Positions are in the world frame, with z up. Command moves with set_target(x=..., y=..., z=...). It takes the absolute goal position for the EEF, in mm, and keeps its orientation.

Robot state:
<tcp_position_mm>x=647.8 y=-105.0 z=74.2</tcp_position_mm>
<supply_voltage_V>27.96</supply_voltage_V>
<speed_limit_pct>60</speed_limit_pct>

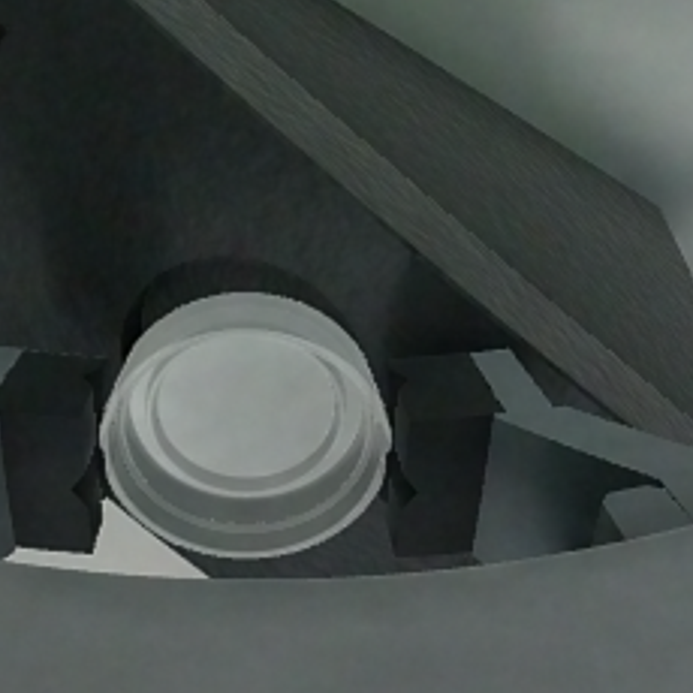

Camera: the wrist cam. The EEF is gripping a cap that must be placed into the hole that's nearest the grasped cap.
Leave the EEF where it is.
set_target(x=647.8, y=-105.0, z=74.2)
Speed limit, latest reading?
60%
